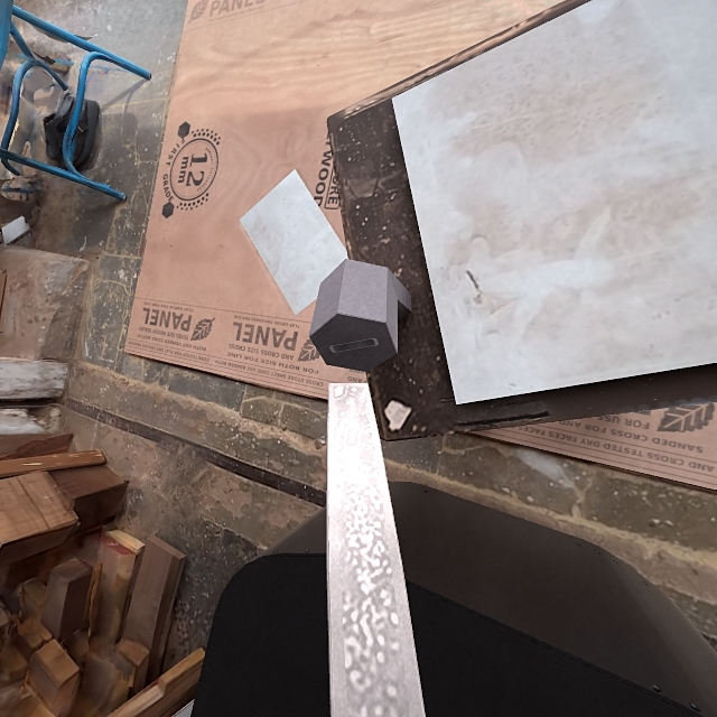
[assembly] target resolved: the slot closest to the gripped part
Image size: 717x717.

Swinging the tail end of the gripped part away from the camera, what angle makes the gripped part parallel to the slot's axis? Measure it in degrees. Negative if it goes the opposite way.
-1

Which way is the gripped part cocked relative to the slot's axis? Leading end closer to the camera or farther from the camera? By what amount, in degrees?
closer, 1°

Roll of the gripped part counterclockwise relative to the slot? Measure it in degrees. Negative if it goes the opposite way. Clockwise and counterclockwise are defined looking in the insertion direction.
-27

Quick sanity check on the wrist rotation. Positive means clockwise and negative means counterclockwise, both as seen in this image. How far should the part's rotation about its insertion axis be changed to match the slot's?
-27°

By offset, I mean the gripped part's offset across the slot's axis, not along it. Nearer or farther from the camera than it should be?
nearer

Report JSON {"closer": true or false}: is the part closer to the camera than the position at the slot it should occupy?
{"closer": true}

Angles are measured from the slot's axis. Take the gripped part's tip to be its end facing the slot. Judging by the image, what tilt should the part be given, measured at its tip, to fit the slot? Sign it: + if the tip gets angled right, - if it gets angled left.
10°

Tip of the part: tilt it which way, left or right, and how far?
10° to the right

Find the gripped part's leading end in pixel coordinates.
(348, 384)

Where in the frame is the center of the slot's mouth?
(353, 345)

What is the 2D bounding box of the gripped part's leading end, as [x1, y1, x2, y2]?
[328, 382, 368, 386]

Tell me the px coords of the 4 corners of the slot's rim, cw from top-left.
(332, 346), (373, 338), (375, 345), (335, 351)

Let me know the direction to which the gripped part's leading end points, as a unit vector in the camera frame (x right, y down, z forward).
[-0.10, -0.79, 0.61]

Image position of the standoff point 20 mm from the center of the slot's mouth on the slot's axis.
(350, 373)

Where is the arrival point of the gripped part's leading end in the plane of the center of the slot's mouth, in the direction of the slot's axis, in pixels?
(353, 337)
